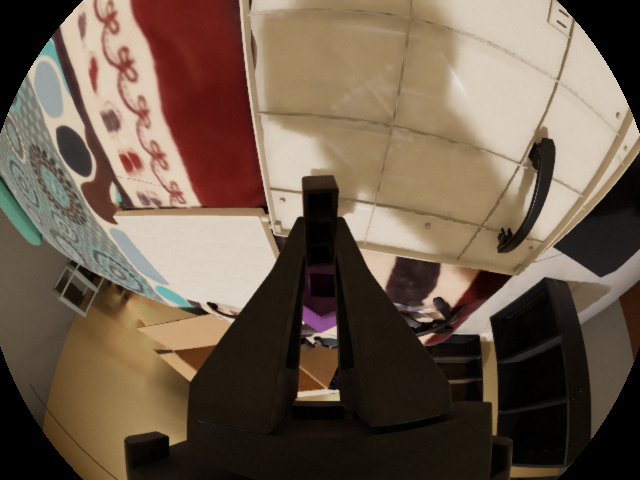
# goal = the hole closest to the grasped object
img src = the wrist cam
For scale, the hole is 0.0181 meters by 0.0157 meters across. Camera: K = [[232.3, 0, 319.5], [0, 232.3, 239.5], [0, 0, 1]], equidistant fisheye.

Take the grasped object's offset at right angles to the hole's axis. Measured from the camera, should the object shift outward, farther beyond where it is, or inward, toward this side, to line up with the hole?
Inward
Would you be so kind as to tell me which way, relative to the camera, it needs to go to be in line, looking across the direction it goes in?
Toward the camera
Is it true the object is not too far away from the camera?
No
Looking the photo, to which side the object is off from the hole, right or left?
Left
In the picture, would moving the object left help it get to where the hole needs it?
No
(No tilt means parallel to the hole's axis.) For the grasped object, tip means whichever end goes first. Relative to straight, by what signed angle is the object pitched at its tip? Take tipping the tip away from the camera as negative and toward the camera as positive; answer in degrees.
+8°
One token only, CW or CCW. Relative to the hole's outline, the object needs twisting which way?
CW
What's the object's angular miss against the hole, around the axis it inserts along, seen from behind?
11 degrees counterclockwise
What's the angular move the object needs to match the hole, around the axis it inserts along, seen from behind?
11 degrees clockwise
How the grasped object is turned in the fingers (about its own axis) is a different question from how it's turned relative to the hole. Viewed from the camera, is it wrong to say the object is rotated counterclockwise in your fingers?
No
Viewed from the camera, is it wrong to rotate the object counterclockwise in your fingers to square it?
Yes
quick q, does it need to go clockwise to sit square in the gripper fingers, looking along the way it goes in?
yes
